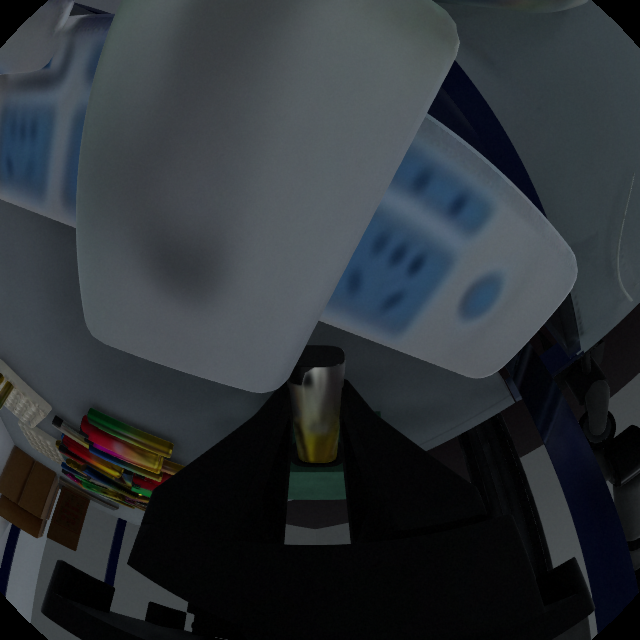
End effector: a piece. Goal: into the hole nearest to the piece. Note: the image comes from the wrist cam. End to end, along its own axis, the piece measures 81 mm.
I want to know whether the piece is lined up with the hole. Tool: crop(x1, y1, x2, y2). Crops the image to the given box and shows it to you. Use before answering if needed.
crop(220, 350, 380, 510)
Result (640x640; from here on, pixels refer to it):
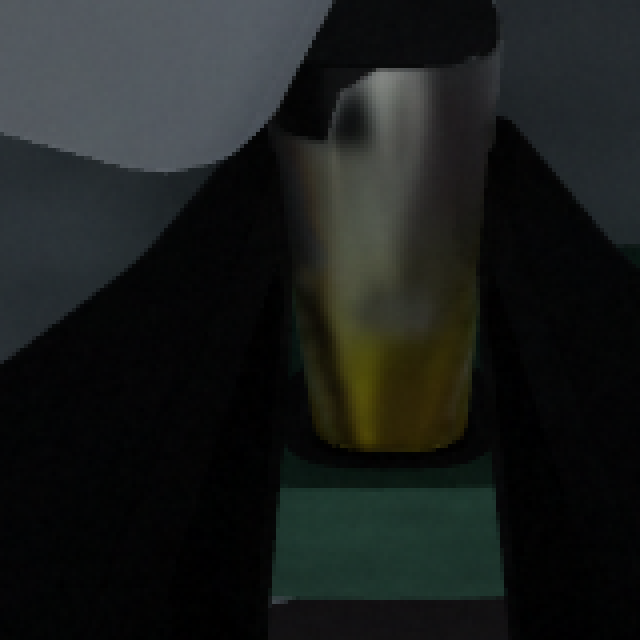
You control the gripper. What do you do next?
Shift the piece 2.7 mm away from the viewer. Then push it straight in.
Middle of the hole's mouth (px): (389, 413)
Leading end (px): (390, 422)
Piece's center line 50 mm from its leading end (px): (384, 224)
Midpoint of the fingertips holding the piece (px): (383, 165)
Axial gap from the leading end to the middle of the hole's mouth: 2.5 mm
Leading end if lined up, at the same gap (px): (388, 405)
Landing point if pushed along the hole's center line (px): (390, 429)
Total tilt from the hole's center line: 1°
